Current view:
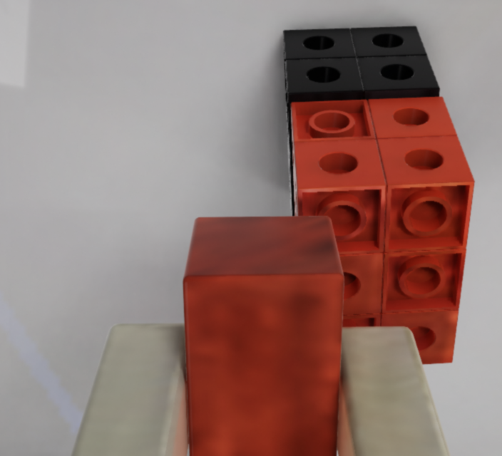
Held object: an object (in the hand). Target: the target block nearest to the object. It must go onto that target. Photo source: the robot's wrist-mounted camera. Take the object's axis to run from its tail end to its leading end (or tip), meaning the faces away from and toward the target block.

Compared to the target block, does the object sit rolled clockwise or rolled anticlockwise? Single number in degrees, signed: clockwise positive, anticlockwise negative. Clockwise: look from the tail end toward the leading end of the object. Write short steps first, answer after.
Across its leading end, its midline runs from (197, 343) to (326, 341)
Matched to the target block, that would run from (198, 346) to (326, 338)
So it's rolled about 3° clockwise
Answer: 3

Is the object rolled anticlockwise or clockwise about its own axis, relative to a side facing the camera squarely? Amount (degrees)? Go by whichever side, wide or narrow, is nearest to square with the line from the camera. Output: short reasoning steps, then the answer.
Across its leading end, its midline runs from (197, 343) to (326, 341)
Square to the camera, that would run from (197, 343) to (326, 340)
So it's rolled about 1° clockwise
Answer: Clockwise, 1 degree

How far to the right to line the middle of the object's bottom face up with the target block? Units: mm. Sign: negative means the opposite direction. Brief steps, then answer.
Leading end at (262, 342), target block at (382, 284)
Gap along the axis ≈ 15.2 mm
Pushed straight on, it lands at (262, 296)
Its miss has a component of 120.5 px to the left
Scale that way ≈ 4.26 px/mm
Offset = 120.5 / 4.26 = 28.3 mm
Answer: 28.3

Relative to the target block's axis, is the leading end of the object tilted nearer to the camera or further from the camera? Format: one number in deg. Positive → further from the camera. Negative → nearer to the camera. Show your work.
If it were straight, the object would be seen about 45° from end-on
It's seen about 30° from end-on
Its tail end leans 45 - 30 = 15° nearer to the camera, so its leading end points further from the camera
Answer: 15

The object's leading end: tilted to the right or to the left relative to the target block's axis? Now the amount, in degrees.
Left, 2 degrees
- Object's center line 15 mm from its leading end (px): (263, 379)
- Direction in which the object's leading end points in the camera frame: [-0.09, -0.38, 0.92]
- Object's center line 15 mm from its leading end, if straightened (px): (263, 394)
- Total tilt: 15 degrees
